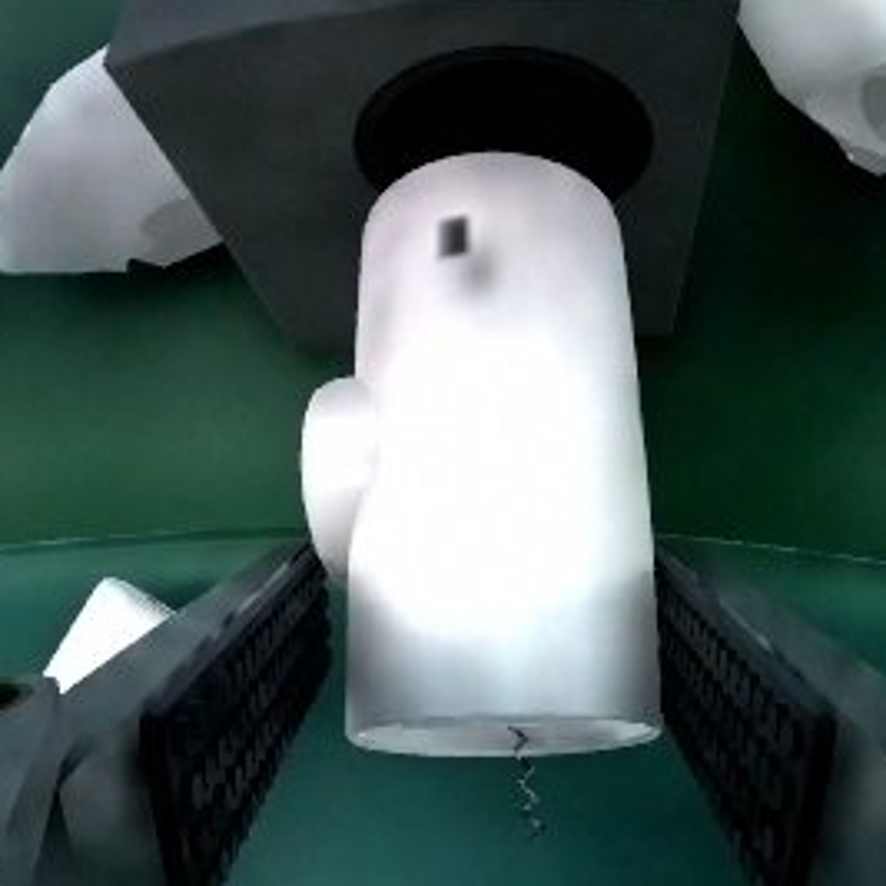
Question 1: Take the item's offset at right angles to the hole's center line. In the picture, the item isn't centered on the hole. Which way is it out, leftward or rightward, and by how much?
Leftward, 2.4 mm
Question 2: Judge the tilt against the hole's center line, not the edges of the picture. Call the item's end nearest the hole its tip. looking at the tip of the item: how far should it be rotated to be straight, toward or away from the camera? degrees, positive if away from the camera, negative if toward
-4.9°
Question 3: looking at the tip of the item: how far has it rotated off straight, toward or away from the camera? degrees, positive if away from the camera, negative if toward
+4.9°
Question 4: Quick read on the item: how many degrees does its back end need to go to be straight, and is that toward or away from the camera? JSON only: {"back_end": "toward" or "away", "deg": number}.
{"back_end": "away", "deg": 4.9}
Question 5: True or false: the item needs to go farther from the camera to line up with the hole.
False
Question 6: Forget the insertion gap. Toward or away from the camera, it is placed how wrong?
Too far away from the camera
